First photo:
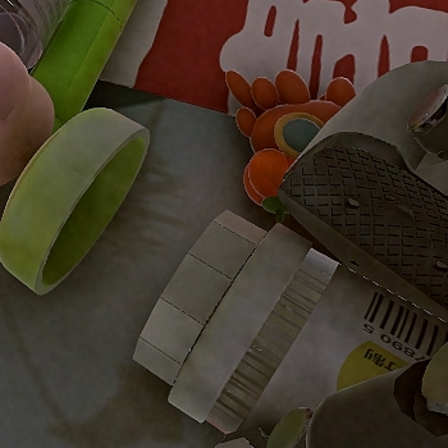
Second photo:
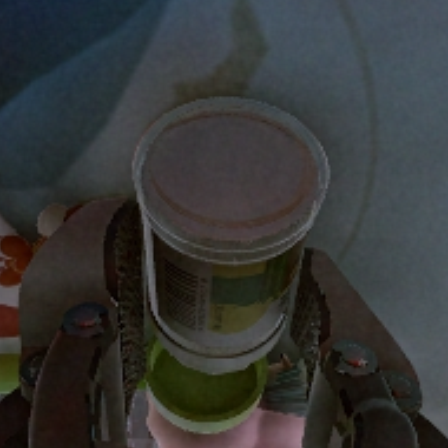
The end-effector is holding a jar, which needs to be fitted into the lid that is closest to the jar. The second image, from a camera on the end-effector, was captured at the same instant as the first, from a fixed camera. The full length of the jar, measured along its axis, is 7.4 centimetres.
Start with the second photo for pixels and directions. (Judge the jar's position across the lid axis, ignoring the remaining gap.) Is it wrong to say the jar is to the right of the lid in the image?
No
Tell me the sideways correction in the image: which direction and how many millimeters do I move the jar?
Left, 2 mm
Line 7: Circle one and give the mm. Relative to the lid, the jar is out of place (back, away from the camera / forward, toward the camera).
Back, away from the camera, 2 mm
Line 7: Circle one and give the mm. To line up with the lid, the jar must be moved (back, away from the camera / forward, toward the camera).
Forward, toward the camera, 2 mm
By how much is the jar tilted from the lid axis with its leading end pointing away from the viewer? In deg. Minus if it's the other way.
6
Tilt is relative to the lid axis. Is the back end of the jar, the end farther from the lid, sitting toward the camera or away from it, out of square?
Toward the camera
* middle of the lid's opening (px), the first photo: [94, 213]
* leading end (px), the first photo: [181, 286]
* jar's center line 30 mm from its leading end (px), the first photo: [316, 370]
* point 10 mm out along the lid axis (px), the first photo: [132, 238]
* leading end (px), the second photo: [215, 318]
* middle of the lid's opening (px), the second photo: [205, 362]
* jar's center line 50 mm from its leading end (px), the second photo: [224, 226]
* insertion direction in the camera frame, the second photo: [-0.02, 0.69, 0.72]
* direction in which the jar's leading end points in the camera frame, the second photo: [-0.01, 0.61, 0.79]
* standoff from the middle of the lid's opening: 24 mm
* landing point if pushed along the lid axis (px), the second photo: [211, 356]
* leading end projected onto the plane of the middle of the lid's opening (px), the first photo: [89, 223]
